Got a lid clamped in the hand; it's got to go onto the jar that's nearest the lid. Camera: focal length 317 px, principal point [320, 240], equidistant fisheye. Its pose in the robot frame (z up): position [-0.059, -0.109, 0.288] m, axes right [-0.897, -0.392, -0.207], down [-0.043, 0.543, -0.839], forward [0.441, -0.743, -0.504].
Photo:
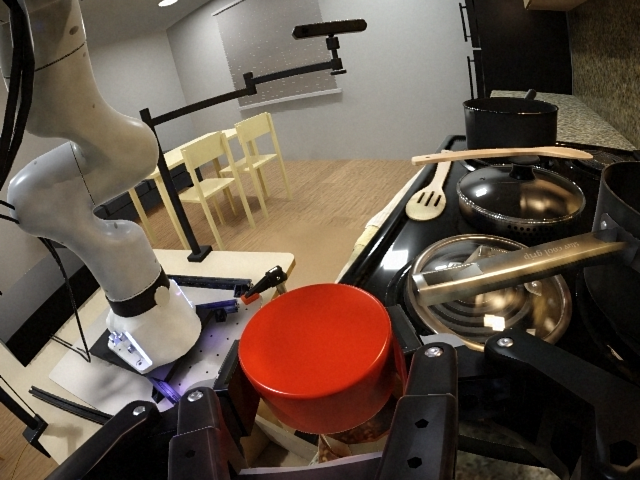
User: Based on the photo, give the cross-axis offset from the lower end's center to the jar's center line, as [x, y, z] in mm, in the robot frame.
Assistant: [-6.5, -8.5, 0.0]
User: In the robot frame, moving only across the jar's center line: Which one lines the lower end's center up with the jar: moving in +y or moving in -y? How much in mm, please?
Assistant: 9 mm -y
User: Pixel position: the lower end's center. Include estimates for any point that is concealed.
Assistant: [327, 376]
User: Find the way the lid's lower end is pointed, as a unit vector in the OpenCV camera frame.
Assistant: [0.22, 0.83, 0.51]
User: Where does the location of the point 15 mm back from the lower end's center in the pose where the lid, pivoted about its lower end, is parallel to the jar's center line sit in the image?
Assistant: [320, 354]
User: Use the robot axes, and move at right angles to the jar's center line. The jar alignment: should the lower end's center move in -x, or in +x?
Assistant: -x
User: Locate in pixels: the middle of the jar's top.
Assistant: [359, 399]
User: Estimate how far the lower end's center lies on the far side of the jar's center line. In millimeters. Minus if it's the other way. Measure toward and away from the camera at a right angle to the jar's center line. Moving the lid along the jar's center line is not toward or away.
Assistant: -3
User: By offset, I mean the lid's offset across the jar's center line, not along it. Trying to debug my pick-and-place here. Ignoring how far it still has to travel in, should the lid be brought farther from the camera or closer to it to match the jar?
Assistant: Farther
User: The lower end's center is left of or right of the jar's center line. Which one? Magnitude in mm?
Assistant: 10 mm left
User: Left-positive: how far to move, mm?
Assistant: -10 mm
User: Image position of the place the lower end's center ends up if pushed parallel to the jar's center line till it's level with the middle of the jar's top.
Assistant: [340, 411]
